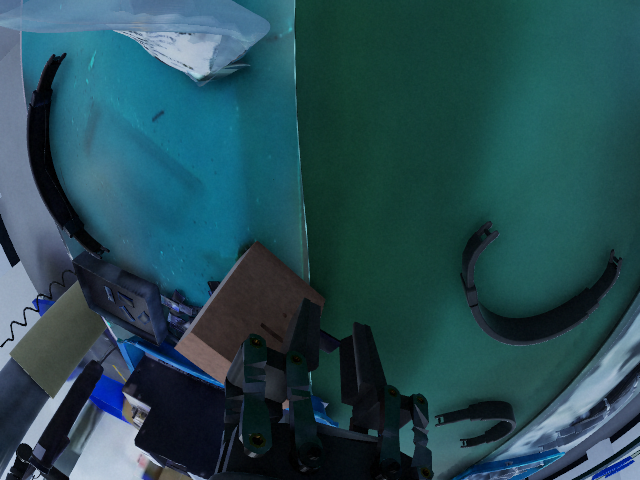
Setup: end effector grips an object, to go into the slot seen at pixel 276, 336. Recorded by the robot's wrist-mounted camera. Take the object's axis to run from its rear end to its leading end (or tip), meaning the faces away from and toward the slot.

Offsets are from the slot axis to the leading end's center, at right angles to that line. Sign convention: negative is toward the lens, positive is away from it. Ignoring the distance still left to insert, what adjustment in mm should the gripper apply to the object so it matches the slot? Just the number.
-8.6

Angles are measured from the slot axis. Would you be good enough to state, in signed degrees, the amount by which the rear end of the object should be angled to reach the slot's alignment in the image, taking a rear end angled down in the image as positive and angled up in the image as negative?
+8.6°

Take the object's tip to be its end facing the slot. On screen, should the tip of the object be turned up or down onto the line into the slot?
up

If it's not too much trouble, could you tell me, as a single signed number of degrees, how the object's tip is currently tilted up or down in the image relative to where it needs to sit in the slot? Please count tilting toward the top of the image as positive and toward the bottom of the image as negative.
-8.6°

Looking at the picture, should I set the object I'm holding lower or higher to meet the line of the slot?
higher
